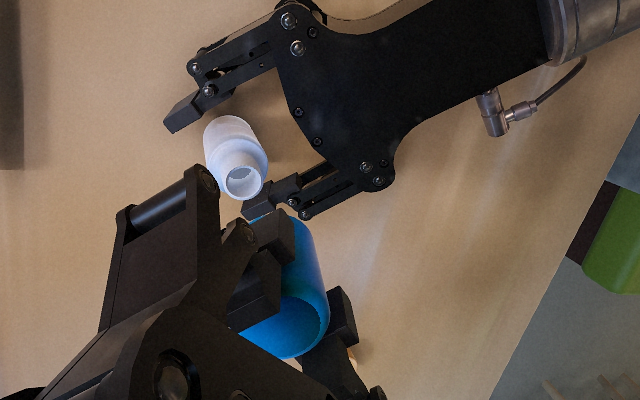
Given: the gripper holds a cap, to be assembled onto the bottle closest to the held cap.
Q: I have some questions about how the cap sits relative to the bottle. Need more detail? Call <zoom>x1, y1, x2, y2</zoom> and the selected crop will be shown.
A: <zoom>150, 80, 420, 350</zoom>
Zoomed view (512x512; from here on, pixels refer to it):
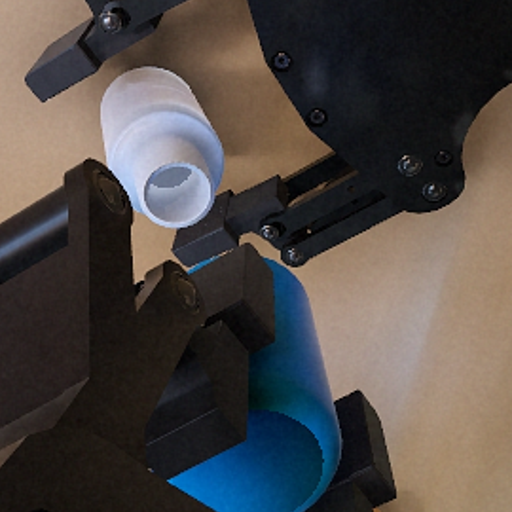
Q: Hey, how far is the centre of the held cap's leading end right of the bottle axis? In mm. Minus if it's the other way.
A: 2.5
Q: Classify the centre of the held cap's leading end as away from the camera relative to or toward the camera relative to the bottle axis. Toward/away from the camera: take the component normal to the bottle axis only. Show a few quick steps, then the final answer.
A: Leading end at [238, 318], bottle at [177, 193]
Gap along the axis ≈ 35.7 mm
Pushed straight on, it lands at [204, 233]
Its miss has a component of 47.0 px away from the camera
Scale that way ≈ 4.25 px/mm
Offset = 47.0 / 4.25 = 11.1 mm
So: Away
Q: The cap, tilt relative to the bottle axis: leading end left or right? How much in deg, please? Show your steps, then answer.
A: Leading end at [238, 318]
30 mm back along its center line: [245, 432]
If it were straight, that would be at [280, 428]
The difference has a component of 34.0 px left
At about 7.18 px/mm, that's 34.0 / 7.18 = 4.7 mm
Its rear end leans asin(4.7 / 30) = 9° that way, so its leading end points right
So: 9° right
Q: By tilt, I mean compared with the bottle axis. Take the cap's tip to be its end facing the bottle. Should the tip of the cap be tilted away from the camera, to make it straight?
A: No
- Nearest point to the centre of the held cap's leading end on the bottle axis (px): [205, 272]
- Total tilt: 10°
